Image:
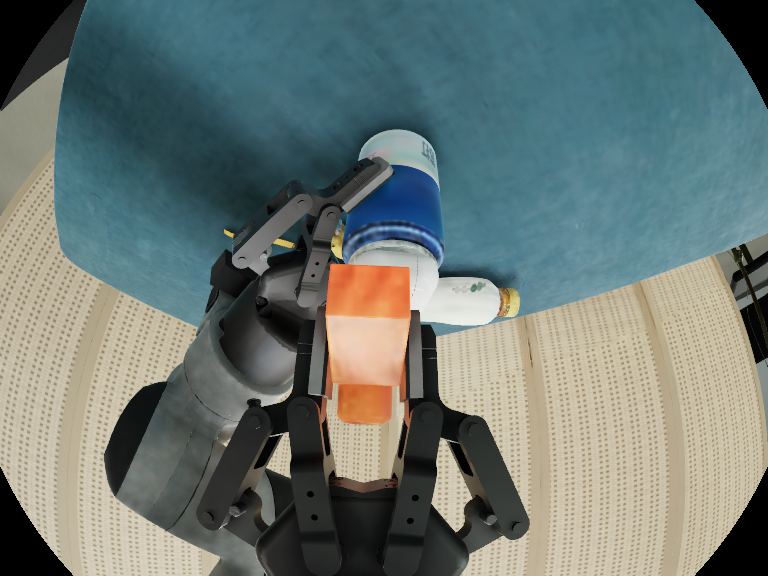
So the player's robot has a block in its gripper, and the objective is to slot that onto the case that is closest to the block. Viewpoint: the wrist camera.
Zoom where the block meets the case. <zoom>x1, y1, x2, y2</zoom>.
<zoom>190, 130, 570, 510</zoom>
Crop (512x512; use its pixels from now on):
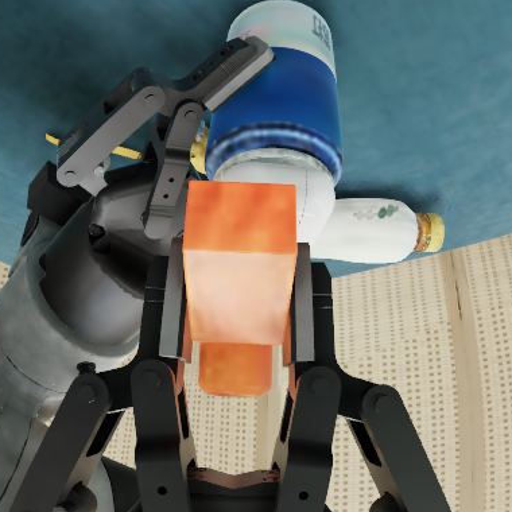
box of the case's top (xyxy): [228, 206, 325, 258]
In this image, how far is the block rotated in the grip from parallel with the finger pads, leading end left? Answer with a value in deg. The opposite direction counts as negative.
0
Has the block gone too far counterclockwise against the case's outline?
Yes
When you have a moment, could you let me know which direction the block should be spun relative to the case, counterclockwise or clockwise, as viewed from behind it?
Clockwise
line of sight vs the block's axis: 69°
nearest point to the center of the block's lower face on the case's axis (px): (271, 251)
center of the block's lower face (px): (241, 221)
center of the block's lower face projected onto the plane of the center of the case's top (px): (242, 203)
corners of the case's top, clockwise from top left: (233, 206), (325, 214), (302, 258), (228, 252)
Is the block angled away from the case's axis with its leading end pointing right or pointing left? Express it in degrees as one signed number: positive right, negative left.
-1
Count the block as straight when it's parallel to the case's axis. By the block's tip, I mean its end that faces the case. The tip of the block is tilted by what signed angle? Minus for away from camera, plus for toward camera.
+7°
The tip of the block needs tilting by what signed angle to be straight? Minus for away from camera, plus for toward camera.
-7°
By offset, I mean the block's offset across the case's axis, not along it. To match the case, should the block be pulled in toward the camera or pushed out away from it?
Pushed out
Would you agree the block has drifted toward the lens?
Yes
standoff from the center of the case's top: 7.2 mm
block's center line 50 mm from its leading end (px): (236, 370)
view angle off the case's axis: 63°
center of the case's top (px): (272, 235)
